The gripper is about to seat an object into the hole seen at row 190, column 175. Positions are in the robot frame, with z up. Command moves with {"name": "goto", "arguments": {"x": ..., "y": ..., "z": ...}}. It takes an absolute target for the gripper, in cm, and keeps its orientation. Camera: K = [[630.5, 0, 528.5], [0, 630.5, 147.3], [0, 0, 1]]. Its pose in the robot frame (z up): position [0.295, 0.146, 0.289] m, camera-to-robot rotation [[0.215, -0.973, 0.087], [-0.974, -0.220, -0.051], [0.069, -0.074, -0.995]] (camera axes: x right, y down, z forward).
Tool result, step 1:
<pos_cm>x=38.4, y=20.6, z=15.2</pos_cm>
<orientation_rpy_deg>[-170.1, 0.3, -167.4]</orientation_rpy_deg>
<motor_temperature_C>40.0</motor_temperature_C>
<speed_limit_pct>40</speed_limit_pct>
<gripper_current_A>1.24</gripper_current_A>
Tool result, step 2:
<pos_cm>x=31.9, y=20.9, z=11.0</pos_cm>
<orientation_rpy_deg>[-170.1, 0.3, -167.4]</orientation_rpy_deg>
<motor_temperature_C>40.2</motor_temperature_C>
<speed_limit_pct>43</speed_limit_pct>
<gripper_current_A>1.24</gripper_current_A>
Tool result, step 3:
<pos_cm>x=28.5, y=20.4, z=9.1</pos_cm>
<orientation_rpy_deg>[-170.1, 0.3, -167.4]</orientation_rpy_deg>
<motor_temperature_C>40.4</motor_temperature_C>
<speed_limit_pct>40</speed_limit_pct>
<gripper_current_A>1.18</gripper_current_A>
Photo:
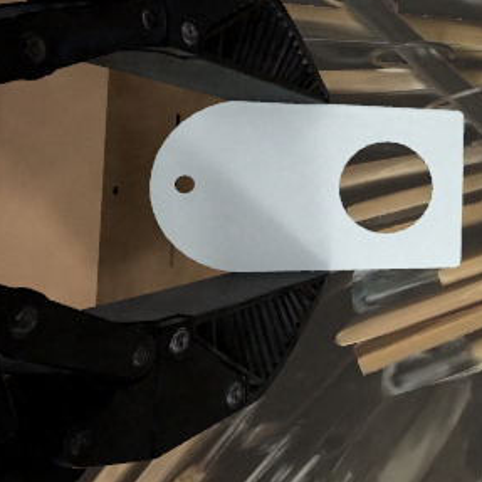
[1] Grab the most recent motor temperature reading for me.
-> 40.4 C
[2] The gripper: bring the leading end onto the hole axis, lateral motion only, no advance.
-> {"name": "goto", "arguments": {"x": 28.3, "y": 20.4, "z": 5.8}}
